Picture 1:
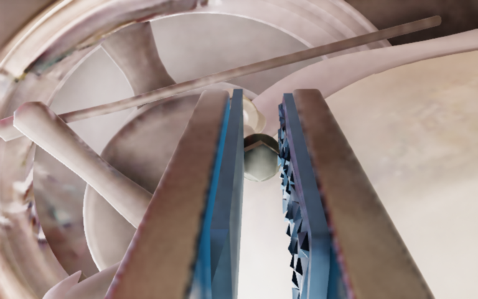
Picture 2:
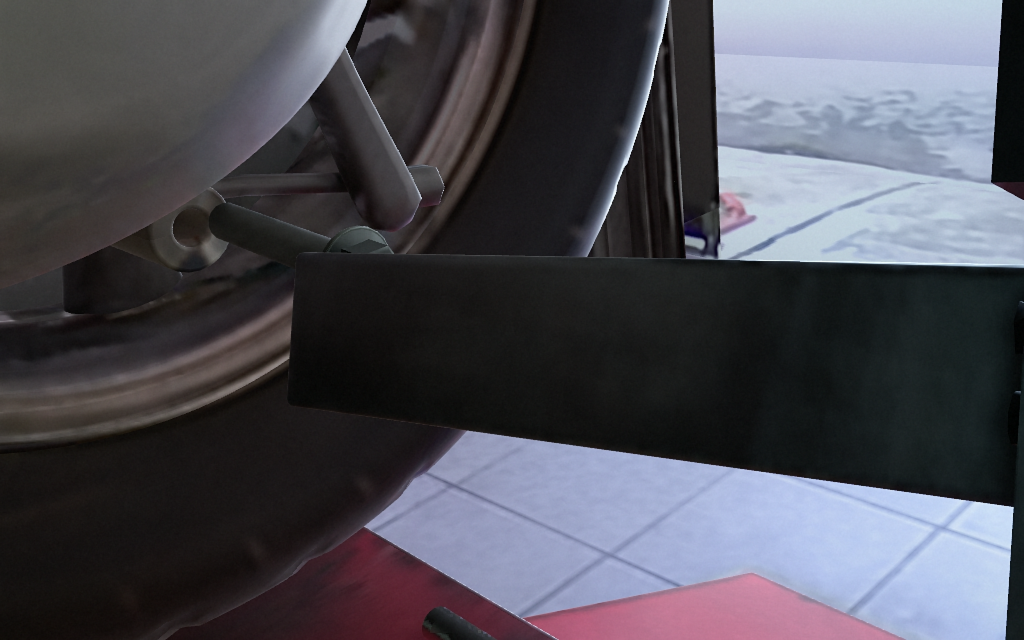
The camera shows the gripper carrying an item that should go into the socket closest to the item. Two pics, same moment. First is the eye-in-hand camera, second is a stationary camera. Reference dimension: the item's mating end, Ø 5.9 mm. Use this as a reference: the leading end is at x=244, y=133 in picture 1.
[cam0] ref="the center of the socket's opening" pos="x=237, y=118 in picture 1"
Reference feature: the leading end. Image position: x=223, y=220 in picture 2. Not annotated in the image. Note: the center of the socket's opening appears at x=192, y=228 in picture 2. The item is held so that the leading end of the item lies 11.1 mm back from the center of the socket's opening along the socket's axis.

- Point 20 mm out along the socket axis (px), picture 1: x=245, y=130
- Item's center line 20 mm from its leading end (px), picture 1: x=251, y=145
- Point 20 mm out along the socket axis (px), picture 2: x=255, y=248
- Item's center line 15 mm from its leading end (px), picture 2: x=276, y=240
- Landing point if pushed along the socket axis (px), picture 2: x=189, y=210
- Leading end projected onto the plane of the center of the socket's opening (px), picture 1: x=240, y=126
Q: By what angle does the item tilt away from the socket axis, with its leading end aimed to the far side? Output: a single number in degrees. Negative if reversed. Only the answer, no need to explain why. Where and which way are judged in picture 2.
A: -2.5
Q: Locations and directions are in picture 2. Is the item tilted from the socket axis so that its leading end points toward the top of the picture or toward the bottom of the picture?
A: Up
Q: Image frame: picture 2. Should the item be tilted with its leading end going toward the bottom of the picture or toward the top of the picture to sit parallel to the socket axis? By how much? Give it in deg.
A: Down, 2.2 deg
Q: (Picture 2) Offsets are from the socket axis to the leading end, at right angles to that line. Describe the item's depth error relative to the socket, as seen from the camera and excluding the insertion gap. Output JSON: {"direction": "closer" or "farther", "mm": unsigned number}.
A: {"direction": "closer", "mm": 1}
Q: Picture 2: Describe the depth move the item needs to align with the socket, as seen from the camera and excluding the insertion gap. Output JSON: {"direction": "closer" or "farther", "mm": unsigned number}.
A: {"direction": "farther", "mm": 1}
